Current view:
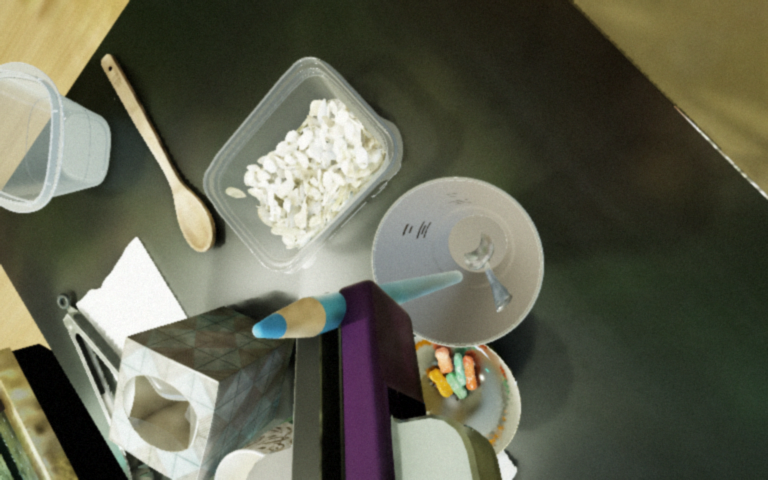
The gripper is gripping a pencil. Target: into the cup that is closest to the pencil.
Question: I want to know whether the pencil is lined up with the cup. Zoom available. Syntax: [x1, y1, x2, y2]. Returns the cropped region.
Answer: [300, 110, 610, 420]
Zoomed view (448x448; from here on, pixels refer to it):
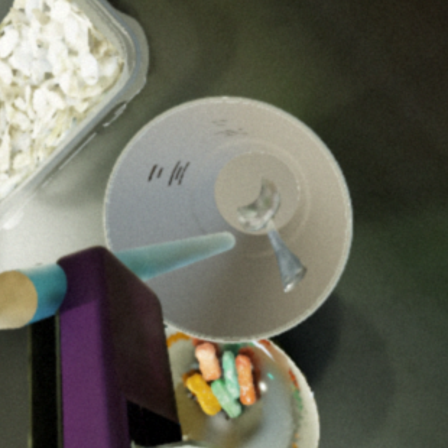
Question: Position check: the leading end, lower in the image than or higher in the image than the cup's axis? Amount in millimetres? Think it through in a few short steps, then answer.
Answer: Leading end at [226, 240], cup at [219, 221]
Gap along the axis ≈ 3.4 mm
Pushed straight in, it lands at [227, 239]
Its miss has a component of 17.6 px toward the bottom of the picture
Scale that way ≈ 2.51 px/mm
Offset = 17.6 / 2.51 = 7.0 mm
Final answer: Lower, 7.0 mm
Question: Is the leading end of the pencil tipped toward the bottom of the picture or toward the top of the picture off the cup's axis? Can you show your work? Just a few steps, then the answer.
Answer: Leading end at [226, 240]
50 mm back along its center line: [200, 247]
If it were straight, that would be at [204, 265]
The difference has a component of 17.2 px toward the top of the picture
At about 3.24 px/mm, that's 17.2 / 3.24 = 5.3 mm
Its tail end leans asin(5.3 / 50) = 6° that way, so its leading end points toward the bottom of the picture
Final answer: Down
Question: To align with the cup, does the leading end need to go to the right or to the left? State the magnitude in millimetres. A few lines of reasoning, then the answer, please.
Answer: Leading end at [226, 240], cup at [219, 221]
Gap along the axis ≈ 3.4 mm
Pushed straight in, it lands at [227, 239]
Its miss has a component of 8.6 px to the right
Scale that way ≈ 2.54 px/mm
Offset = 8.6 / 2.54 = 3.4 mm
Final answer: Left, 3.4 mm
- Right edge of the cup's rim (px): [347, 226]
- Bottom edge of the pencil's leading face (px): [226, 249]
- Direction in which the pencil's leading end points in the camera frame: [0.34, 0.04, 0.94]
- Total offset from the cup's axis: 7.8 mm
